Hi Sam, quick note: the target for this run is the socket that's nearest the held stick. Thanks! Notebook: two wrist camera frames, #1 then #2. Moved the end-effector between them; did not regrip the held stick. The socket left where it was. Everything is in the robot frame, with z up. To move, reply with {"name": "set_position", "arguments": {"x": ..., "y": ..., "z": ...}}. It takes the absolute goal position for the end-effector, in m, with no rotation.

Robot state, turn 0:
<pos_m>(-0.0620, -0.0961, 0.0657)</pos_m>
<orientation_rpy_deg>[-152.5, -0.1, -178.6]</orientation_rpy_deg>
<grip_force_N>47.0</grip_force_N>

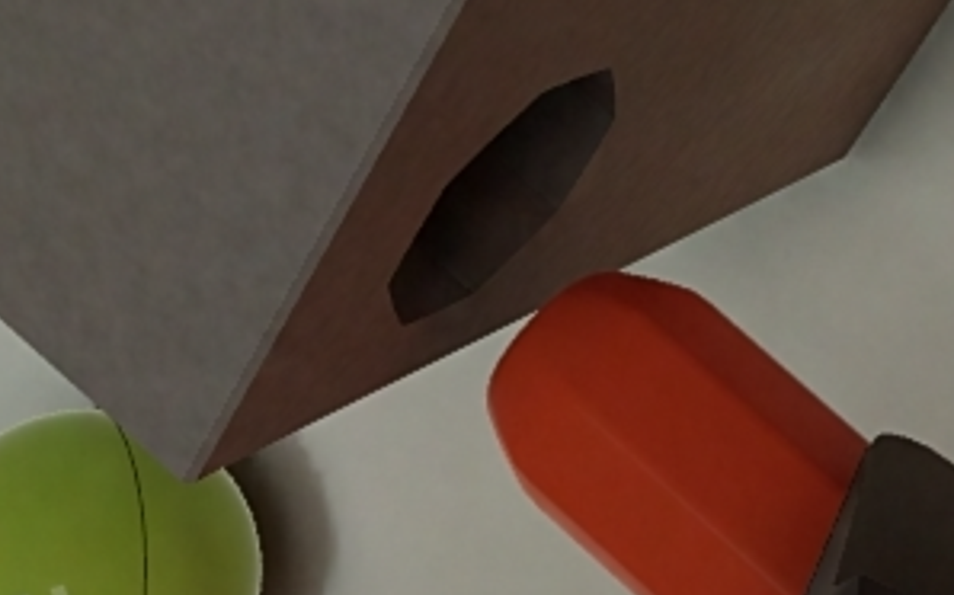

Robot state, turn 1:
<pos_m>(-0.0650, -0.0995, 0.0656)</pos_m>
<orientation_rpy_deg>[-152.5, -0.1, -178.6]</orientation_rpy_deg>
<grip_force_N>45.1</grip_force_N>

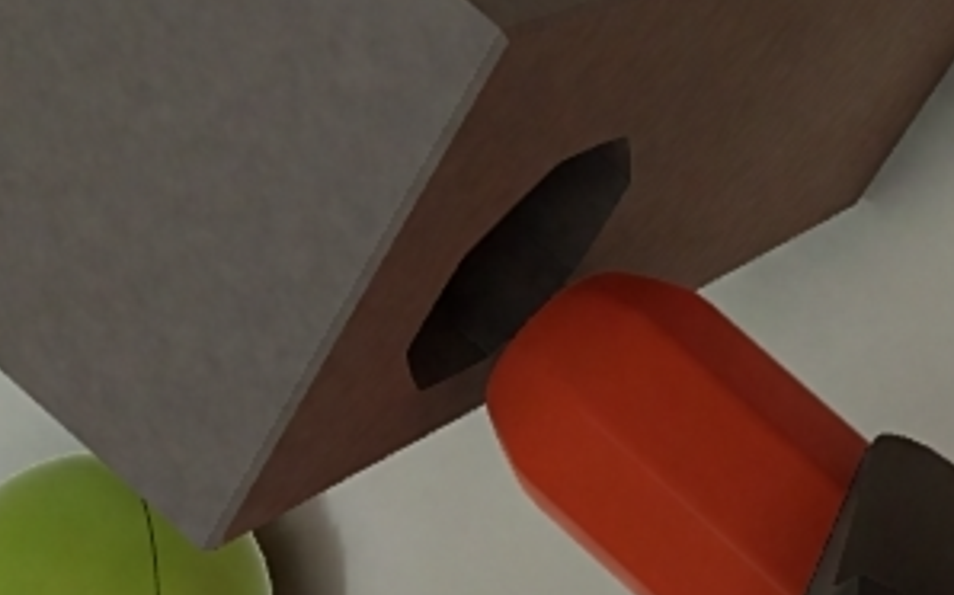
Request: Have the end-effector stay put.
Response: {"name": "set_position", "arguments": {"x": -0.0650, "y": -0.0995, "z": 0.0656}}
